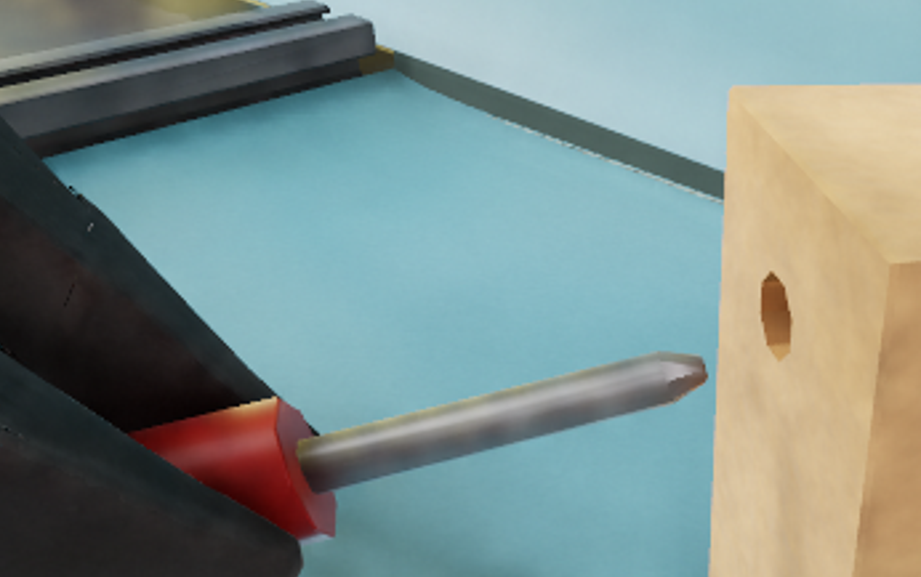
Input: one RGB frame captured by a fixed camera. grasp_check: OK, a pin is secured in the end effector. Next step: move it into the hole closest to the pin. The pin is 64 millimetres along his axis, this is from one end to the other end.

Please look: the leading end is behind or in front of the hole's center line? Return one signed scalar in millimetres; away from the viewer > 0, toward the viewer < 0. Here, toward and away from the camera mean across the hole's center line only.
+2.3
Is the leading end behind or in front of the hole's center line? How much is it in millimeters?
2.3 mm behind
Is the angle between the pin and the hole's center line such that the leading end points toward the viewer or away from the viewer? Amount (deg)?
15° toward
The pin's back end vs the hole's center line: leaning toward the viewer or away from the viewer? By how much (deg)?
15° away
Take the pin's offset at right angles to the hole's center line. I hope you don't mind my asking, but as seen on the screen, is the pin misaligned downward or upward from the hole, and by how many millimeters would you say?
Downward, 4.3 mm
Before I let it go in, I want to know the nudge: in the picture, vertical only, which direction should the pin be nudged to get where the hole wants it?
Up
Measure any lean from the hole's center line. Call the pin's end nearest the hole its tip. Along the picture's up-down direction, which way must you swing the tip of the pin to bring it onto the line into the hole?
Downward
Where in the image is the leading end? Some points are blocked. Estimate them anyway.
(705, 367)
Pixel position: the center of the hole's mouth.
(775, 316)
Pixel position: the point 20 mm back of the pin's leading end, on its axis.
(501, 419)
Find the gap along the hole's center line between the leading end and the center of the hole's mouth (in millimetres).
7.1
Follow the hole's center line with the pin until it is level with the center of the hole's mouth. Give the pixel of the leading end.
(773, 360)
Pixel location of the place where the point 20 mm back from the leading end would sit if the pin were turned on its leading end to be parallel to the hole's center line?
(495, 389)
